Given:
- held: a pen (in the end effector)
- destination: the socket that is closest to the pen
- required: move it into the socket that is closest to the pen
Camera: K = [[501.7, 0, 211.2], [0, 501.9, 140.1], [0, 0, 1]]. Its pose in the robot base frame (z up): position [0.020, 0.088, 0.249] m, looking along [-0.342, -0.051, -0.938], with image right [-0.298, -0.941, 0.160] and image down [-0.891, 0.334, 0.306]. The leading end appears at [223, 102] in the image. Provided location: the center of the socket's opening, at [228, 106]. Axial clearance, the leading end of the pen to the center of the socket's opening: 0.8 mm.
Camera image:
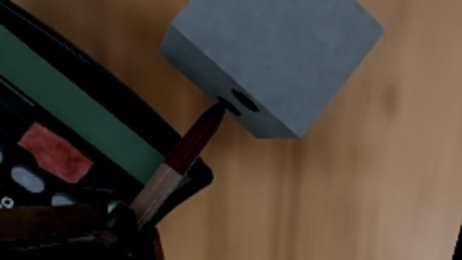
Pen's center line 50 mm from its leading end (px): [148, 202]
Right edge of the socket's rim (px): [241, 116]
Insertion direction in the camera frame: [0.63, -0.77, 0.13]
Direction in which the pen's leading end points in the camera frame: [0.60, -0.79, 0.16]
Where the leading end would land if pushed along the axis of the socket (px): [225, 101]
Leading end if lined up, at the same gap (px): [227, 107]
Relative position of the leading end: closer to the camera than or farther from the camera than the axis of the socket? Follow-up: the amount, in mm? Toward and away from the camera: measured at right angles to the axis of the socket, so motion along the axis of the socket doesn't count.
Can't tell exactly from this view: somewhere between 16.0 mm closer and 1.0 mm farther. A closer look or another angle would help.
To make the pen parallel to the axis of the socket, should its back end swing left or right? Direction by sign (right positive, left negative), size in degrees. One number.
-2
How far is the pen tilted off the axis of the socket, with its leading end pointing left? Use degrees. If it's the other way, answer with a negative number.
2
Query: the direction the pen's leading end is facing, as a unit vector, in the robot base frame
[0.47, -0.83, -0.29]
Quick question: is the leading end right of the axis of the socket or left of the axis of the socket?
Left
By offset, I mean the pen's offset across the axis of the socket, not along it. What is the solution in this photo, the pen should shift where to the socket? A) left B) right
B
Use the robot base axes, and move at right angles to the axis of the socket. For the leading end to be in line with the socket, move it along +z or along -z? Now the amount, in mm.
Can't tell exactly from this view: probably between 9.0 mm -z and 1.0 mm +z. I'd look again from closer, or from another side.
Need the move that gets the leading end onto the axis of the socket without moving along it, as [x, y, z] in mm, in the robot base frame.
[-3.0, -1.1, -1.7]
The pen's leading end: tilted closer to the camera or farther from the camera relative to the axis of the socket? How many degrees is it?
Farther, 2°
